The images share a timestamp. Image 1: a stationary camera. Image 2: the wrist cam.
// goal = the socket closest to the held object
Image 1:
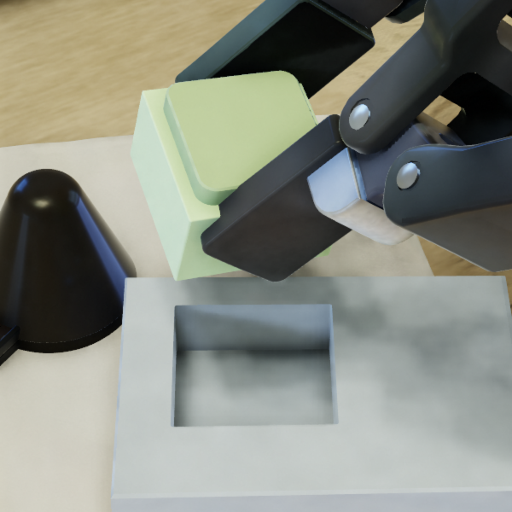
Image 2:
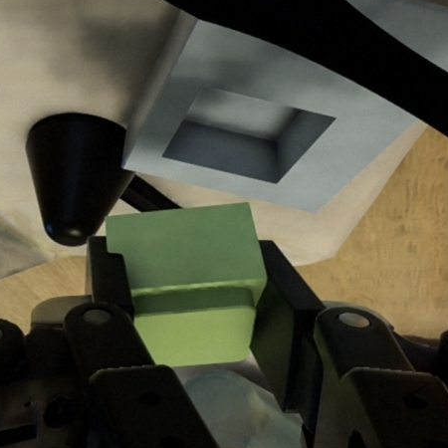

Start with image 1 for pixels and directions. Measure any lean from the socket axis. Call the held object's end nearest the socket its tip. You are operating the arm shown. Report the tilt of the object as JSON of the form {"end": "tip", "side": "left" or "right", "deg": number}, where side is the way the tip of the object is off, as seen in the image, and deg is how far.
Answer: {"end": "tip", "side": "left", "deg": 10}
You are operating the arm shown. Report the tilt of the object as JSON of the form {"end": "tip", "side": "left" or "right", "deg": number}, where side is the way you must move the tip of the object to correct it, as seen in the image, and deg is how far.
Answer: {"end": "tip", "side": "right", "deg": 10}
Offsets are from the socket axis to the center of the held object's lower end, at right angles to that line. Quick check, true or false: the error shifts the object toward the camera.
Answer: False
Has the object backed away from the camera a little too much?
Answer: Yes
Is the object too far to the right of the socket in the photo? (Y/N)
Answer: N
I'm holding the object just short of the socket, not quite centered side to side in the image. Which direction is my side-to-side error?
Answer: Leftward.
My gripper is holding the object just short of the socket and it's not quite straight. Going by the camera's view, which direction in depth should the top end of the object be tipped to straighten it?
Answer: Away from the camera
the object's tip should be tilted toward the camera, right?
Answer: yes
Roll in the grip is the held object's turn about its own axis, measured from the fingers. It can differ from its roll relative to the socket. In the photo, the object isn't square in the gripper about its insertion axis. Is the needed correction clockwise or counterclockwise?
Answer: Clockwise
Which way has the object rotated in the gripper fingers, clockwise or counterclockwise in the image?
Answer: Counterclockwise
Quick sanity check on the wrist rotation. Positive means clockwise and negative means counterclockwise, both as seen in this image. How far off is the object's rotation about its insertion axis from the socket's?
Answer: -18°
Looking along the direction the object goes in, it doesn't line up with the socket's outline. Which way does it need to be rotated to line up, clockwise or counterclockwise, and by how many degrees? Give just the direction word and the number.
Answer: clockwise 18
